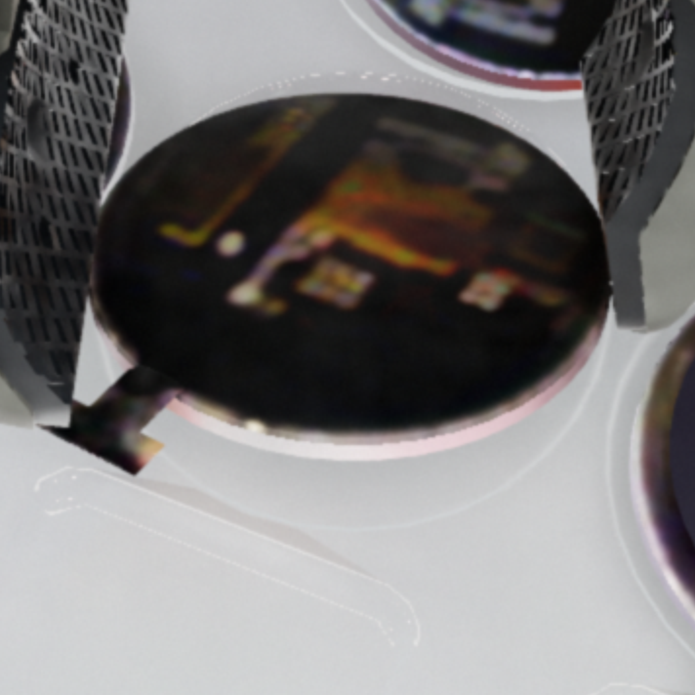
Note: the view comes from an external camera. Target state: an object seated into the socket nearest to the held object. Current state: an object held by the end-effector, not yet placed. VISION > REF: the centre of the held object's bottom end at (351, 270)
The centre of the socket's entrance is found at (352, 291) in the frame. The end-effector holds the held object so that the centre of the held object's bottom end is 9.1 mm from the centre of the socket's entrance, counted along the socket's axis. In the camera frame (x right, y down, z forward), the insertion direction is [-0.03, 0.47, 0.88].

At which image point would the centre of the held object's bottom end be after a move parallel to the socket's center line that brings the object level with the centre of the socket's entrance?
(350, 319)

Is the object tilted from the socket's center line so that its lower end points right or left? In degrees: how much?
left, 1°

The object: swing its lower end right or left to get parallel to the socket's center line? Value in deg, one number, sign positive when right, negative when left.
1

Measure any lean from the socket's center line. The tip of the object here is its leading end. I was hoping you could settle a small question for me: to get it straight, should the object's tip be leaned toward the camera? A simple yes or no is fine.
No

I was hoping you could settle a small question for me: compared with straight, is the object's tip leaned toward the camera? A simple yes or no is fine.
Yes

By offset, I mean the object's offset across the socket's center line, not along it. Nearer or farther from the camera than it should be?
nearer

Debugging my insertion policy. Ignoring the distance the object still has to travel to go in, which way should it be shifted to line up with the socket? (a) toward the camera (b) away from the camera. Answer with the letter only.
b
